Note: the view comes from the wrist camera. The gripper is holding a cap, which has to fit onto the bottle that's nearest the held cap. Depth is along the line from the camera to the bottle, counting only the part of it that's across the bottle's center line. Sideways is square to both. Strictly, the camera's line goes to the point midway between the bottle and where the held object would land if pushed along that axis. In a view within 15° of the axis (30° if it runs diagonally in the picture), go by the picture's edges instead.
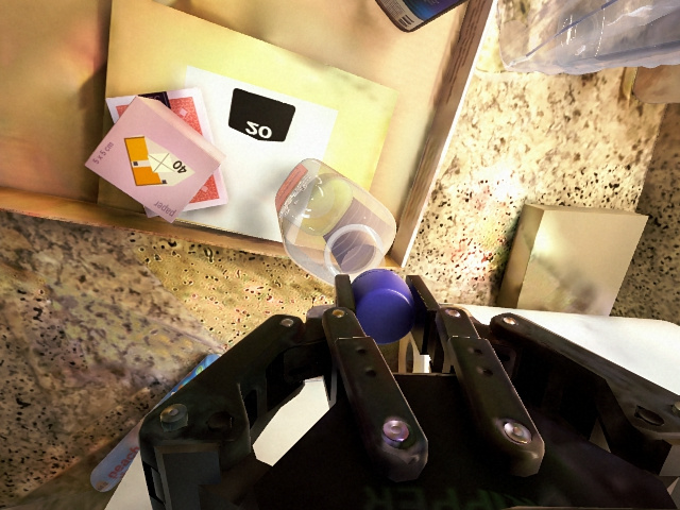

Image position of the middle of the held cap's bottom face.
(377, 294)

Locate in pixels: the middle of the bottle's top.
(363, 266)

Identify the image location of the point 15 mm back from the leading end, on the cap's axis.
(381, 310)

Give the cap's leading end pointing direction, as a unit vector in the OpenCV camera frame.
[-0.04, -0.38, 0.93]

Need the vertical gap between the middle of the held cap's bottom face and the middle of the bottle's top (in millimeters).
8.4 mm

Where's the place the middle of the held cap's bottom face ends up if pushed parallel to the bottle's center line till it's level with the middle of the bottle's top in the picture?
(371, 286)

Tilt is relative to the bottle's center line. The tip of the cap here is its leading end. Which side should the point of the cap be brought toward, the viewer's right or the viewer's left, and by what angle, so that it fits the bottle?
The viewer's left, 9°

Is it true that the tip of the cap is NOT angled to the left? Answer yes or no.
yes

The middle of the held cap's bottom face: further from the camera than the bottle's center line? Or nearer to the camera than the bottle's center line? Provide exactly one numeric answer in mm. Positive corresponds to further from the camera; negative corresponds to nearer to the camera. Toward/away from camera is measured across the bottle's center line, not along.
12.5
